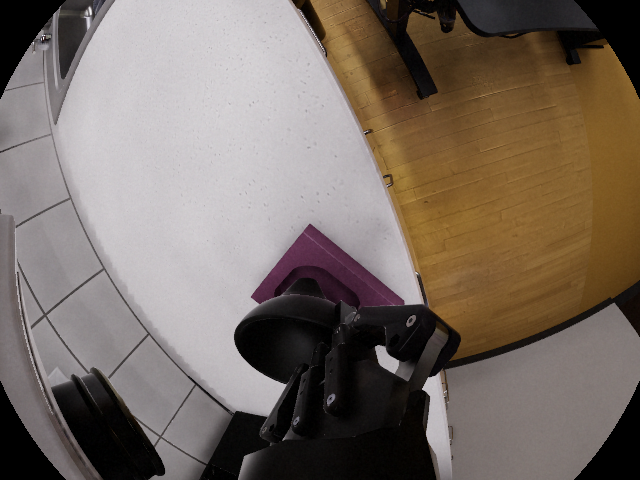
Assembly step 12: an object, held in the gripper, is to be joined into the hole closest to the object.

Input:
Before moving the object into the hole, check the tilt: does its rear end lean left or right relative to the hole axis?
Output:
Right
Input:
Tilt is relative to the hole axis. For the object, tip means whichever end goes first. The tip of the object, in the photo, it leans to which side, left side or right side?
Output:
left
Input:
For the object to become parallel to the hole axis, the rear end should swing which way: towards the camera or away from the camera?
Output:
Towards
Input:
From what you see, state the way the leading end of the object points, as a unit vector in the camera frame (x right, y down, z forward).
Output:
[0.17, -0.50, 0.85]
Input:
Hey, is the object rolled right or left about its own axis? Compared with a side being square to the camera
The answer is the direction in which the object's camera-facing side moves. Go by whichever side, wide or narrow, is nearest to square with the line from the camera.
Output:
Right
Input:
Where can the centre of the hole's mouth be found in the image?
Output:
(315, 303)
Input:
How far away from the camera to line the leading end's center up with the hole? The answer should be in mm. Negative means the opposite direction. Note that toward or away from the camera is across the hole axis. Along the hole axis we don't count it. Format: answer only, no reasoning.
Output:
-3.3
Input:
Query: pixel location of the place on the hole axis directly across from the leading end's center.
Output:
(313, 308)
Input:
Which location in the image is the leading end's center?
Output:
(313, 310)
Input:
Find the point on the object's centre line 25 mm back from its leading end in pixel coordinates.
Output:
(308, 329)
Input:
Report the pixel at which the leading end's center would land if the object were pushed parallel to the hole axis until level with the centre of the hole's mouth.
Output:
(315, 305)
